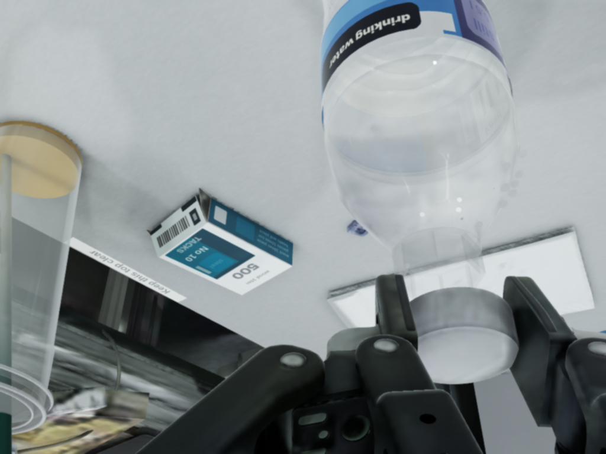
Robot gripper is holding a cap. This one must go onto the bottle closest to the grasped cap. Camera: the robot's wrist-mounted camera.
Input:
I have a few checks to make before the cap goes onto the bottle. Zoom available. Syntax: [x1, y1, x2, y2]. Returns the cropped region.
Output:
[340, 200, 520, 380]
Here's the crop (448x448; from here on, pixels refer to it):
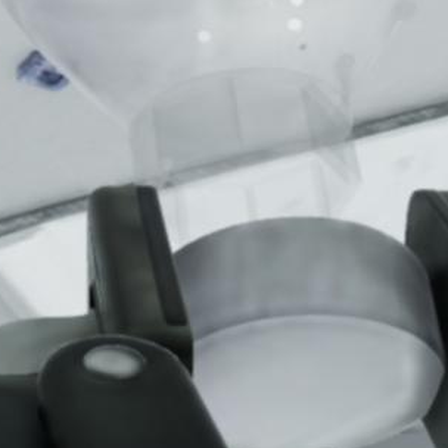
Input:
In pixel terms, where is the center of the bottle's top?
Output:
(248,198)
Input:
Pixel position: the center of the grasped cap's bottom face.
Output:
(282,293)
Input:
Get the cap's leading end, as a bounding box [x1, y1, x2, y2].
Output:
[141, 211, 428, 364]
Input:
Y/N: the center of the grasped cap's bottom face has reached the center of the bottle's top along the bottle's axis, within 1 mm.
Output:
no
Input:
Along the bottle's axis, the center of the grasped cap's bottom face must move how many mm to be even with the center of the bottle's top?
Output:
11.6 mm
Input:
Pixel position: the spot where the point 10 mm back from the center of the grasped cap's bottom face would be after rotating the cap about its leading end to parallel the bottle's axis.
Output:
(296,380)
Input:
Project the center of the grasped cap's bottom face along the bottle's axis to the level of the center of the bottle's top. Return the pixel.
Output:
(267,199)
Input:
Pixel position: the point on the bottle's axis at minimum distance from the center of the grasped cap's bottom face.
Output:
(262,292)
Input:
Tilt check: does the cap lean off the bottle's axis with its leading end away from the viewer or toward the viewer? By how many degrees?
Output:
away, 5 degrees
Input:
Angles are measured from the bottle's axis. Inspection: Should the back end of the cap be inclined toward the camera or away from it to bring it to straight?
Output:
The back end should be inclined 5° away from the camera.
